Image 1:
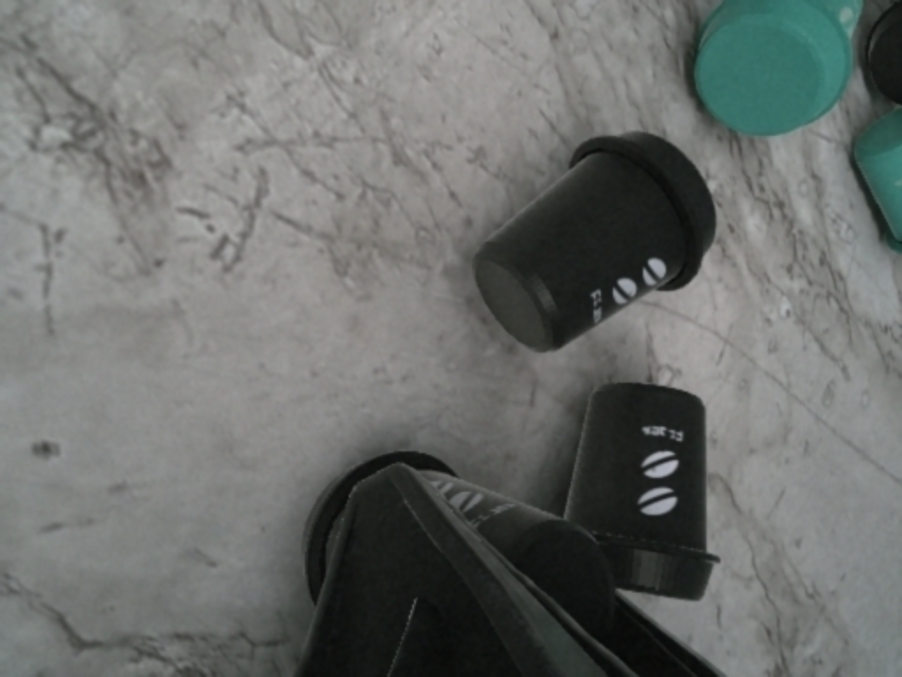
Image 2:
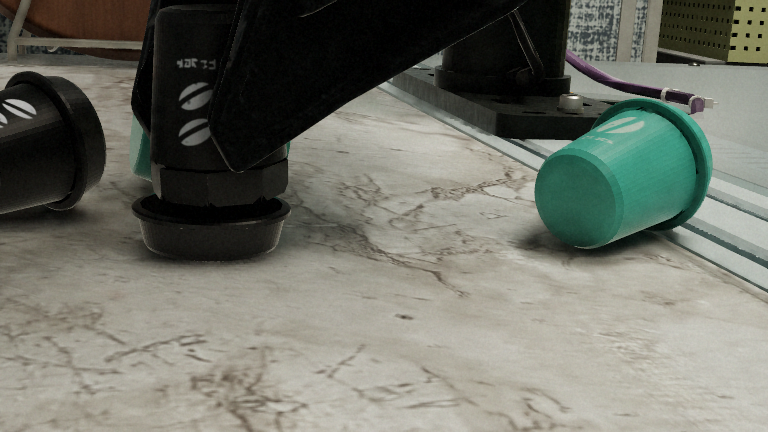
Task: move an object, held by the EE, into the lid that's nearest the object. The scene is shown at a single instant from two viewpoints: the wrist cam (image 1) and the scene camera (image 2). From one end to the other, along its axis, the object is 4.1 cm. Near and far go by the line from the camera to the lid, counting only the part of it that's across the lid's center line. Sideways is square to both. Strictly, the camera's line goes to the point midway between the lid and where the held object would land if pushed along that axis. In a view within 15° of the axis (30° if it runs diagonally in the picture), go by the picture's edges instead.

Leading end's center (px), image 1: (398, 552)
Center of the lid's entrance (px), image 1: (399, 550)
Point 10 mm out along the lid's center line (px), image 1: (429, 565)
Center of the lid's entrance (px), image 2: (212, 203)
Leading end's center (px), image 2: (219, 189)
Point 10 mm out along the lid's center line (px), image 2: (212, 161)
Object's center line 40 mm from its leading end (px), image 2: (214, 12)
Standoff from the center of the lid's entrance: 4 mm
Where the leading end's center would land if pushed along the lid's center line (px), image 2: (219, 206)
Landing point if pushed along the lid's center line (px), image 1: (386, 547)

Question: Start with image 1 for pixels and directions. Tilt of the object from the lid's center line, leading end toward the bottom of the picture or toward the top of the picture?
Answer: Down

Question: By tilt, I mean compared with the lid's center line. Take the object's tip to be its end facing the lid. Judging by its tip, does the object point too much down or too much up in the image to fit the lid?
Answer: down

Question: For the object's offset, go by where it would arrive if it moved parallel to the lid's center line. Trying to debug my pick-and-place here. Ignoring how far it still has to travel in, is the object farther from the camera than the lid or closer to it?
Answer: Closer

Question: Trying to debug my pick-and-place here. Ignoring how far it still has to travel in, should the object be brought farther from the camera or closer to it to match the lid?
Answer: Farther
